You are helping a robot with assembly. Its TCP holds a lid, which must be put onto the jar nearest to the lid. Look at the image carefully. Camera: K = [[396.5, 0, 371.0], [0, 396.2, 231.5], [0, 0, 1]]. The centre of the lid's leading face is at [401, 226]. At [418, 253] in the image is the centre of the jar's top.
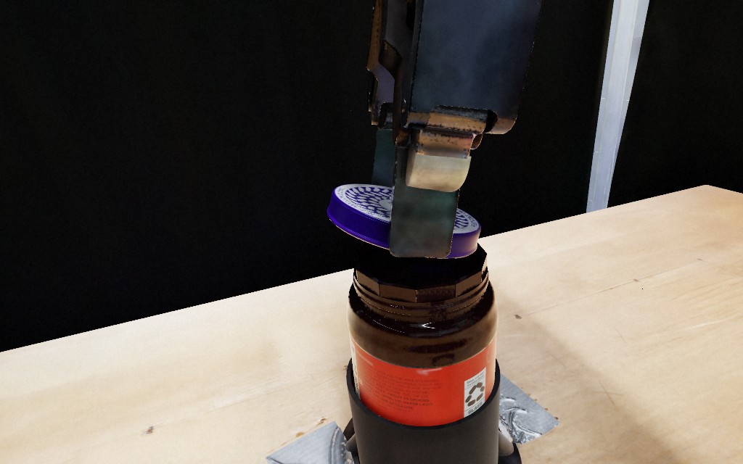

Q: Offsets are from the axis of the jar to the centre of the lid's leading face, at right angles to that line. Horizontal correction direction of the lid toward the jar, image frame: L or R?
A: R

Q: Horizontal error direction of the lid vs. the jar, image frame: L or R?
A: L

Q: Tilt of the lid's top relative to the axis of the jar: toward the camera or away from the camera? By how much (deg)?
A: Away, 7°

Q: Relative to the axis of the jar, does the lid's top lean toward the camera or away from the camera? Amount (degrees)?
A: Away, 7°

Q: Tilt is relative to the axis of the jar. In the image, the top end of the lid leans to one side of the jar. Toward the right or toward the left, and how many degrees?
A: Toward the right, 16°

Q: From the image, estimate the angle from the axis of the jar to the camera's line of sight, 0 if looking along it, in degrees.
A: 62°

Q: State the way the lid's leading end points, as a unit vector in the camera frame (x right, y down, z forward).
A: [-0.21, 0.93, 0.31]

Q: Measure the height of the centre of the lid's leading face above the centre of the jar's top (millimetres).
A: 14.2 mm

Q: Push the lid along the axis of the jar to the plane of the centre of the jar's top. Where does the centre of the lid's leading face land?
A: [402, 255]
